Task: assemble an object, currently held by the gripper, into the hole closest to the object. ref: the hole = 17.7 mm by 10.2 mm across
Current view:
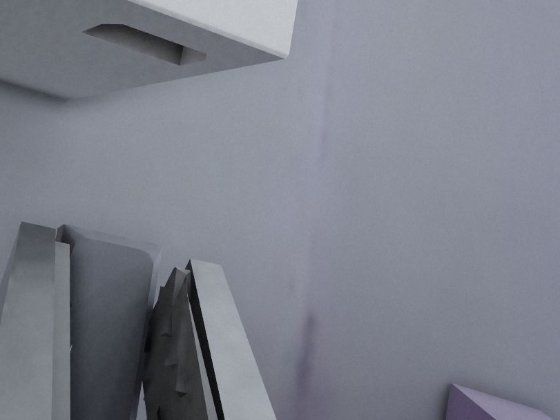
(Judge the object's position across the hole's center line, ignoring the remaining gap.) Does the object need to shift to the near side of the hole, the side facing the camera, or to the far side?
far
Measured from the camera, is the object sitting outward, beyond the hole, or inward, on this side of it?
Inward
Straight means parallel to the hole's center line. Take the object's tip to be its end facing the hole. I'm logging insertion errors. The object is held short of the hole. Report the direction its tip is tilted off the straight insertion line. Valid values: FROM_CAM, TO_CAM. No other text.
FROM_CAM
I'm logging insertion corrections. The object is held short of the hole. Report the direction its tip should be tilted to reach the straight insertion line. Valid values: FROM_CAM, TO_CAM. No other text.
TO_CAM
